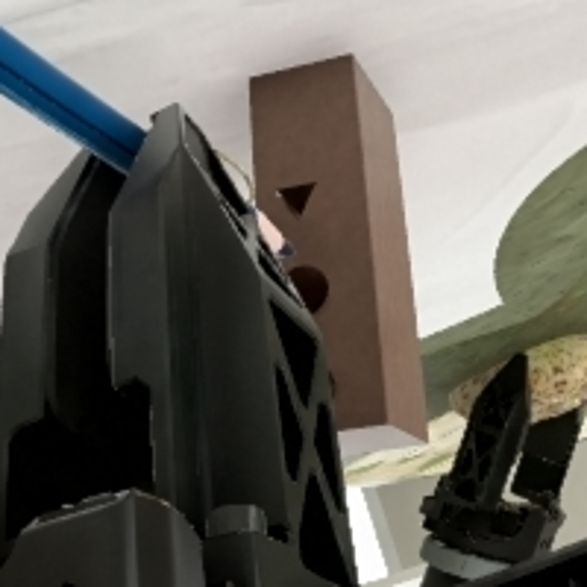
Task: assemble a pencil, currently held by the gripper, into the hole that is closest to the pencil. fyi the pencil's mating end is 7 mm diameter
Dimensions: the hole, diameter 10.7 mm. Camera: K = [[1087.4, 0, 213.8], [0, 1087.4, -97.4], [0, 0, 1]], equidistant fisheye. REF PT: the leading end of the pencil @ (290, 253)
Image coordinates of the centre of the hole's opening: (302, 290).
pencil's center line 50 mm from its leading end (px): (154, 165)
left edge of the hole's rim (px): (277, 294)
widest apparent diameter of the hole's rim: 54 px
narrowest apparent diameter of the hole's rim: 49 px
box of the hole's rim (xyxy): [277, 265, 328, 316]
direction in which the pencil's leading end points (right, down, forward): [0.46, 0.52, 0.72]
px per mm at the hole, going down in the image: 4.8
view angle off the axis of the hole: 24°
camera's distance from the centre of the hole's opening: 21.8 cm
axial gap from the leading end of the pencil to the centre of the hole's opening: 14 mm
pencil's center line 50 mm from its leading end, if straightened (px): (176, 157)
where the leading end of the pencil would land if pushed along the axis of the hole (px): (315, 273)

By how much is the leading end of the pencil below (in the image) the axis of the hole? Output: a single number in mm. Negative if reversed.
-3

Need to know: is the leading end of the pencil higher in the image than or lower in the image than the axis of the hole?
higher

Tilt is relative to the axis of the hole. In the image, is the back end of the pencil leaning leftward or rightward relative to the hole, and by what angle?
Leftward, 4°
